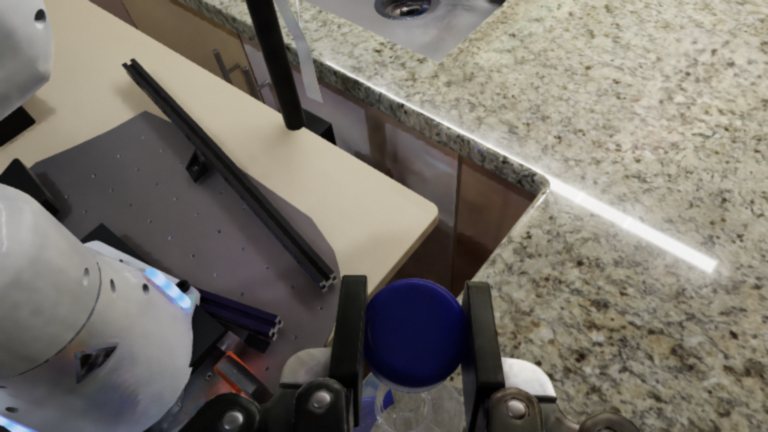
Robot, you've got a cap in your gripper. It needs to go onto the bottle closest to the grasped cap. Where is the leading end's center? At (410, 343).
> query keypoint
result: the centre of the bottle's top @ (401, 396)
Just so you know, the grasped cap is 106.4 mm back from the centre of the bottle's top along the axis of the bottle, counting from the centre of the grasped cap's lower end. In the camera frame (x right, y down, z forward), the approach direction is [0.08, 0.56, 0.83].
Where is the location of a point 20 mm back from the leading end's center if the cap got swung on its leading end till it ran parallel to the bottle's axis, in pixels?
(408, 318)
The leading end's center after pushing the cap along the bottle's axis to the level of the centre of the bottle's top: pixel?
(419, 419)
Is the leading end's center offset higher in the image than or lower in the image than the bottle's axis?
Lower
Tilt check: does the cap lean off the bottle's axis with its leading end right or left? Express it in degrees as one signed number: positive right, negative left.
-5
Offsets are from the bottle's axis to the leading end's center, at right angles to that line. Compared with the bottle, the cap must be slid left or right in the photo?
Left
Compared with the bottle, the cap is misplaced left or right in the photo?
Right
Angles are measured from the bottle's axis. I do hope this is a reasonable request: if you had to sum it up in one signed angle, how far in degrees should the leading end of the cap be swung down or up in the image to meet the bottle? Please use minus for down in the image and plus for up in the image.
-9°
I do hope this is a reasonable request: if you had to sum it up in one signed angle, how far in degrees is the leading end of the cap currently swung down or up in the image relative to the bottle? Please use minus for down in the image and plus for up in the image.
+9°
